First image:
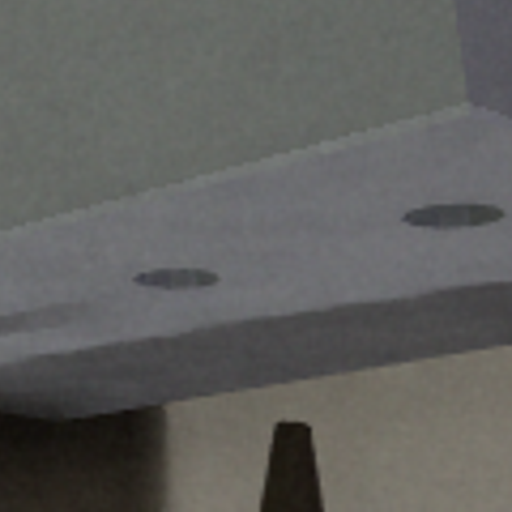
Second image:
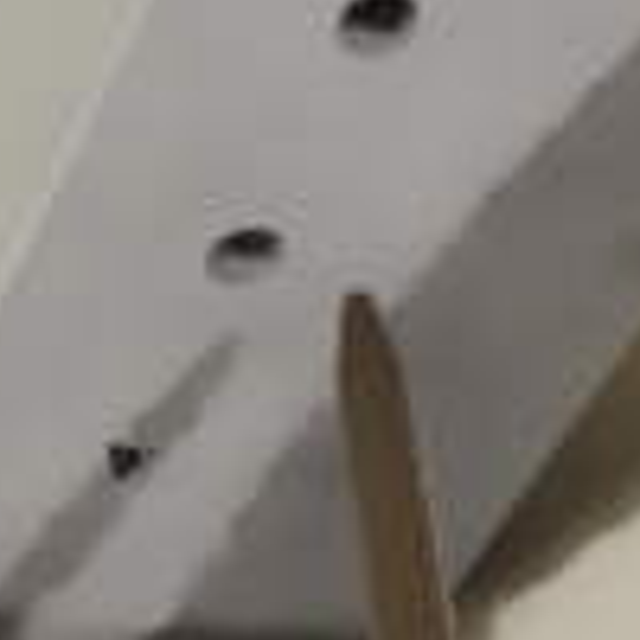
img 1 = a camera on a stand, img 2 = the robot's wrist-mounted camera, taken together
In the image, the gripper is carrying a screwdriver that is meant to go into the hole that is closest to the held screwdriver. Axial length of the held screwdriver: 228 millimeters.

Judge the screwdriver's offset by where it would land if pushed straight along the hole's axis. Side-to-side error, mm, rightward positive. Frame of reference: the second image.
6.9 mm

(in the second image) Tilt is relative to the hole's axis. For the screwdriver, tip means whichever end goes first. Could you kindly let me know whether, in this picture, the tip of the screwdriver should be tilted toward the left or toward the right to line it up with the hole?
The tip should be tilted toward the left.

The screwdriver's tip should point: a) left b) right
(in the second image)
a

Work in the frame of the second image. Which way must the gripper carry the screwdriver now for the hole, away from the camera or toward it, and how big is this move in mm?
Away from the camera, 2.9 mm.

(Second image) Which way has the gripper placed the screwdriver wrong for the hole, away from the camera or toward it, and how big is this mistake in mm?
Toward the camera, 2.9 mm.

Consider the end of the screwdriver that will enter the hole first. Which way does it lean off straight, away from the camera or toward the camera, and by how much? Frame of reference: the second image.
Away from the camera, 6°

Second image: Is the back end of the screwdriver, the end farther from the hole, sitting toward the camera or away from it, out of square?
Toward the camera
